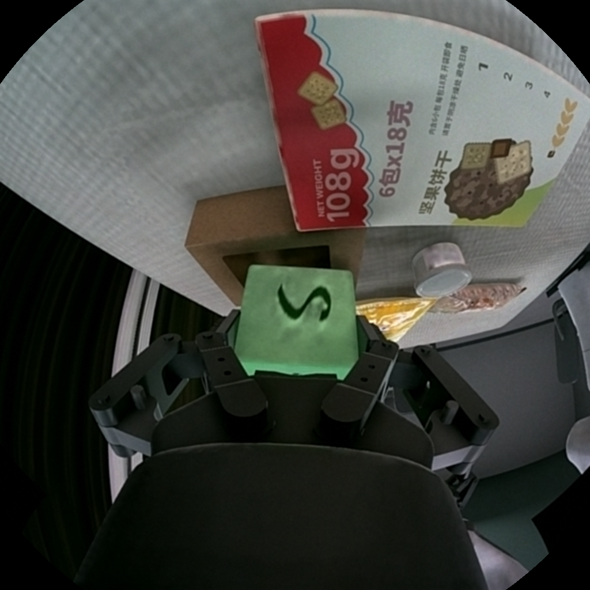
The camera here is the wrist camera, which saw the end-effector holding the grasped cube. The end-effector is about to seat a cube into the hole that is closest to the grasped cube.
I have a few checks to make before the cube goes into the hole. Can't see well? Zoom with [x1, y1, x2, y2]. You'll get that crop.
[210, 180, 450, 420]
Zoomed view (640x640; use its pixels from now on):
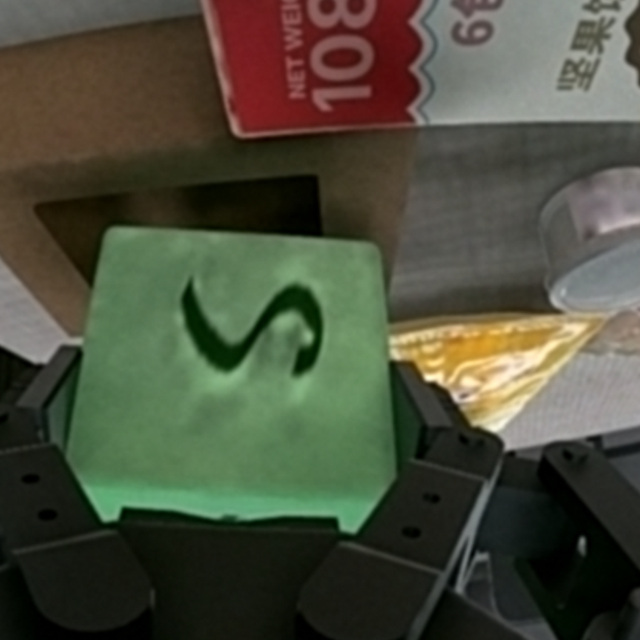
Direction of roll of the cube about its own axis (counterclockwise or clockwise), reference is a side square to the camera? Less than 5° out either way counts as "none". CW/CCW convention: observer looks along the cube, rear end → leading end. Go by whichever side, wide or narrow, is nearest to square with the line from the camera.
none
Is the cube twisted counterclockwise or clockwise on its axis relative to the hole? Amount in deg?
Clockwise, 9.3°
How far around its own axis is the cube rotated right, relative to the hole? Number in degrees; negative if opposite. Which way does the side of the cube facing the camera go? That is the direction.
9.3
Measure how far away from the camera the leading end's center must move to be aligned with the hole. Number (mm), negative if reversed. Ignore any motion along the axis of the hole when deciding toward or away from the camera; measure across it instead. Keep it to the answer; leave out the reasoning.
-14.6
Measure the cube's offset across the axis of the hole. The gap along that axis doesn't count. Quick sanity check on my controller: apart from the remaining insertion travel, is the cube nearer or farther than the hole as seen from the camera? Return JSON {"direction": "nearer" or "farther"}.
{"direction": "farther"}
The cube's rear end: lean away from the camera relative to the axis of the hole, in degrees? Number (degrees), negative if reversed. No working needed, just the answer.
-9.9
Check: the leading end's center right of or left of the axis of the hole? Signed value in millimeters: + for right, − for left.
11.6
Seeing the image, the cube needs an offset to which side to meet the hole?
The left
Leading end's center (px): (239, 307)
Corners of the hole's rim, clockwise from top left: (29, 204), (330, 172), (328, 301), (108, 318)
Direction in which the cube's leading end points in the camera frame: [0.05, -0.82, 0.57]
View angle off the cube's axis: 55.1°
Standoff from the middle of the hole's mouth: 8.6 mm
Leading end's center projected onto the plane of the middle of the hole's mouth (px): (239, 281)
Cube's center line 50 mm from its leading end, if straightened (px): (245, 476)
